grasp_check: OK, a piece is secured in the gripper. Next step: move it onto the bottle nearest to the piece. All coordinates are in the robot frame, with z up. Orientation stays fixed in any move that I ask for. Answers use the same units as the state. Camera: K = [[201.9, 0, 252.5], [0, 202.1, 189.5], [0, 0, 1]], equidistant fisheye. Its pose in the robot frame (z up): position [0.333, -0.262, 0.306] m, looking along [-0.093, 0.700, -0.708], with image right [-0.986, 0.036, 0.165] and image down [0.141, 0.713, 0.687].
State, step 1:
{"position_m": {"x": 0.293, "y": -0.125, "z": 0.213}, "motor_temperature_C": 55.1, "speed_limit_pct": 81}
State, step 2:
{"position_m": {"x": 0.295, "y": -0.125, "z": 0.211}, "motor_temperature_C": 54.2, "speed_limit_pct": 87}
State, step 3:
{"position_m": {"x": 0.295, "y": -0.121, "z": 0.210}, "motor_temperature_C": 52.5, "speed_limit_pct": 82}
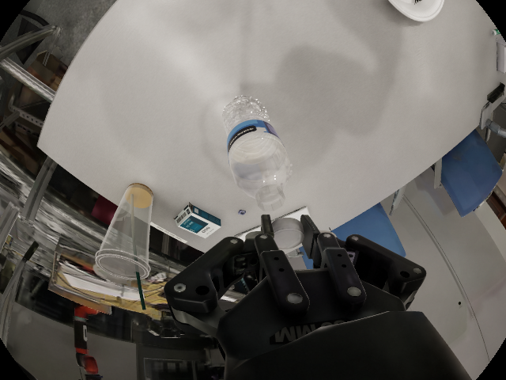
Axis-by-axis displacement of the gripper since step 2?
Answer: {"x": 0.000, "y": 0.004, "z": -0.001}

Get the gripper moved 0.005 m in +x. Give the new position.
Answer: {"x": 0.300, "y": -0.121, "z": 0.210}
